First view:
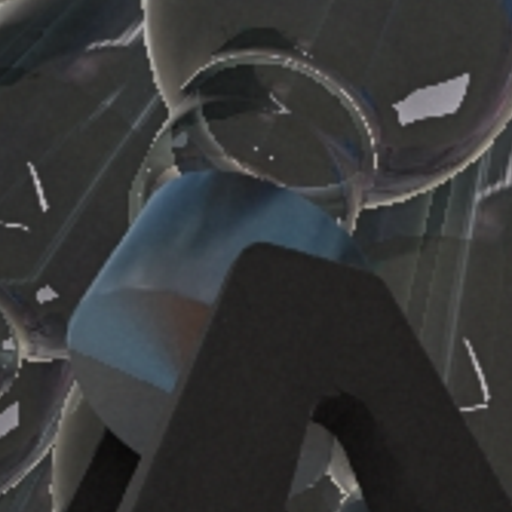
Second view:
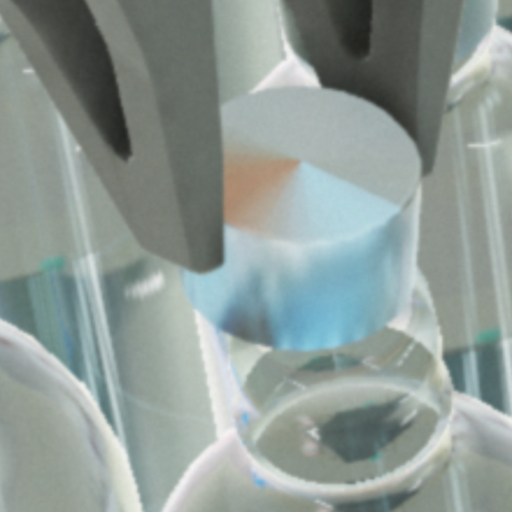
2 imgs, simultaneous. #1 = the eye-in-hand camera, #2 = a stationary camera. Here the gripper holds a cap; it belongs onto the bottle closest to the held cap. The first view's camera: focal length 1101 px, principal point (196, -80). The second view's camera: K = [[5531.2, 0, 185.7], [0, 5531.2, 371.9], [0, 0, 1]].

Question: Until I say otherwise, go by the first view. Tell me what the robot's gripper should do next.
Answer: Tilt the cap's tail end 3° right and 8° toward the camera, pivoting on its leading end. Move the cap 0.0045 m left. Then push it straight on.
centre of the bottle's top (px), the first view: (229, 233)
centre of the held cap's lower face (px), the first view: (256, 273)
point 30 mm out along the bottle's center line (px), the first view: (128, 446)
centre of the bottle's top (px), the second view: (327, 309)
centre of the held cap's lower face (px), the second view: (297, 269)
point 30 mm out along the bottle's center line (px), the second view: (299, 127)
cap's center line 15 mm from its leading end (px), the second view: (301, 173)
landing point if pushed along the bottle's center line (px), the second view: (300, 292)
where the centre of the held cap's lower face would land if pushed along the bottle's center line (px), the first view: (266, 250)
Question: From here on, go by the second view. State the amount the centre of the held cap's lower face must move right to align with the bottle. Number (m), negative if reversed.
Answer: 0.0029
